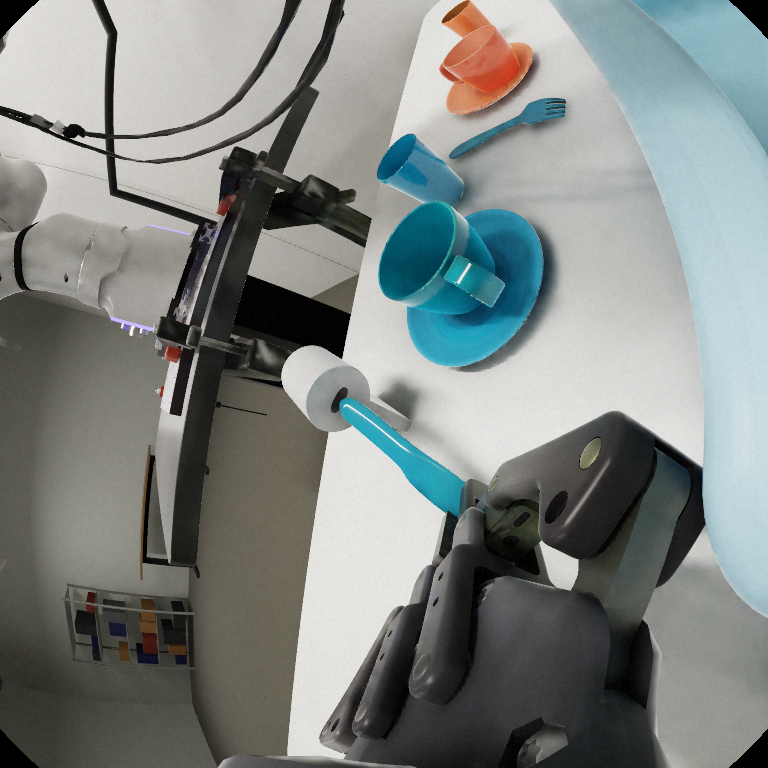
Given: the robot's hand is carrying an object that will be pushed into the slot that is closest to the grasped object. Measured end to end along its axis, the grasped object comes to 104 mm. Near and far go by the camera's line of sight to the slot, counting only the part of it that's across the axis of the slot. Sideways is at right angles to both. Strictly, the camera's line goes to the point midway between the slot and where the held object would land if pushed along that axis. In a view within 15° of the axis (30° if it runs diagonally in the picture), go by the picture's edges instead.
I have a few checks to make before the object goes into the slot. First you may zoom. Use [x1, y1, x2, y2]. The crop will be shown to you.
[290, 350, 400, 460]
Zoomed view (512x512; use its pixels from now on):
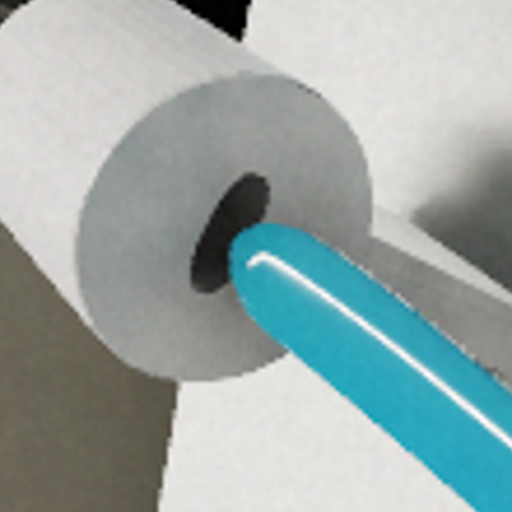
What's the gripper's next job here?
Tilt the object's tail end 26 deg toward the camera, pivoting on its leading end. Then guide it straight in.
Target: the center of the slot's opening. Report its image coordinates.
(229, 234)
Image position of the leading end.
(239, 241)
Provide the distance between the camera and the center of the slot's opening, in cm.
18.5 cm
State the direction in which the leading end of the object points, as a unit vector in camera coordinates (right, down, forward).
[-0.71, -0.53, 0.46]
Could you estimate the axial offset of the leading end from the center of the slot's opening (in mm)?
3.0
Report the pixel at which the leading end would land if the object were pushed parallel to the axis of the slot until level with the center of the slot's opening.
(228, 231)
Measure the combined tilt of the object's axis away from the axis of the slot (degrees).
26
